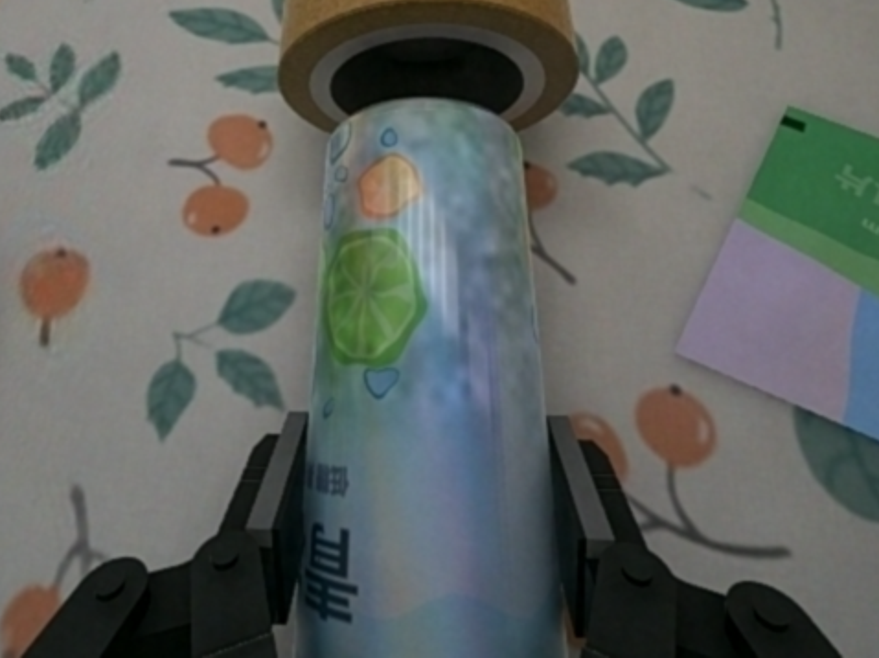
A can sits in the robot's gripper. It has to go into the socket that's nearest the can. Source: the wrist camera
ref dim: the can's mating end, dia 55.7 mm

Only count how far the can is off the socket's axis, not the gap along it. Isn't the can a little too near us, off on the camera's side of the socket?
No
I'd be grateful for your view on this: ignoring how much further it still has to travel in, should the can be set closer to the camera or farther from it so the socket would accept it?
closer
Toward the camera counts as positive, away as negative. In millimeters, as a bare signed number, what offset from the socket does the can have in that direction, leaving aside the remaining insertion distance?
-4.5
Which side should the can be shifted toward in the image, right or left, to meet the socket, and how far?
Right, 1.2 mm
